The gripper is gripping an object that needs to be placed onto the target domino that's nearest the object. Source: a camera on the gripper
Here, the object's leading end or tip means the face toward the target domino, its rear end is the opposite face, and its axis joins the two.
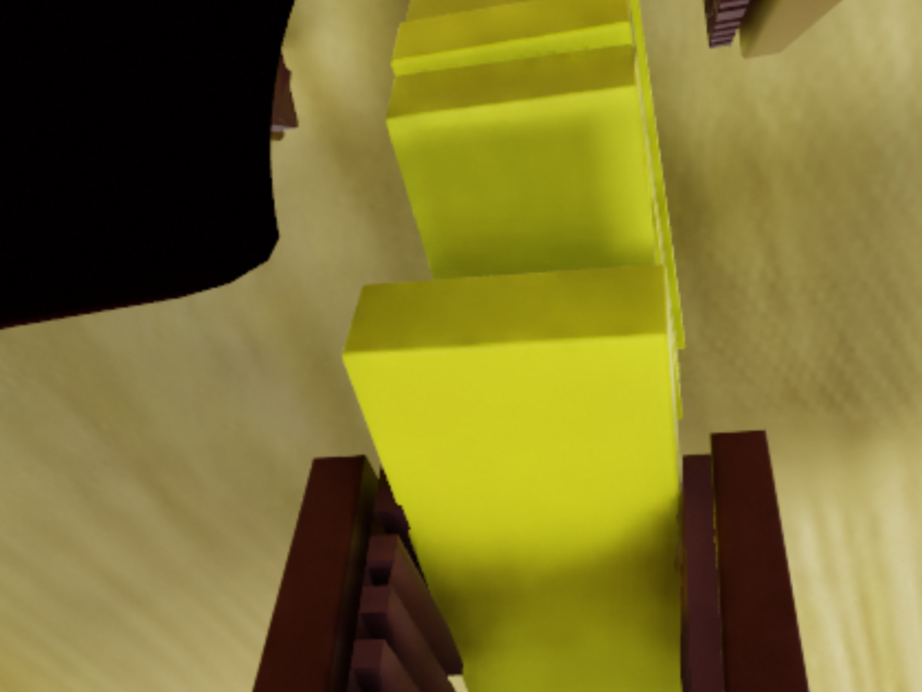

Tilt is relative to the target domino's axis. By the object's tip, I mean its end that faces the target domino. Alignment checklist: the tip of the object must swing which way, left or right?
left

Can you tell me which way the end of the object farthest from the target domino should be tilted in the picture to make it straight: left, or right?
Right
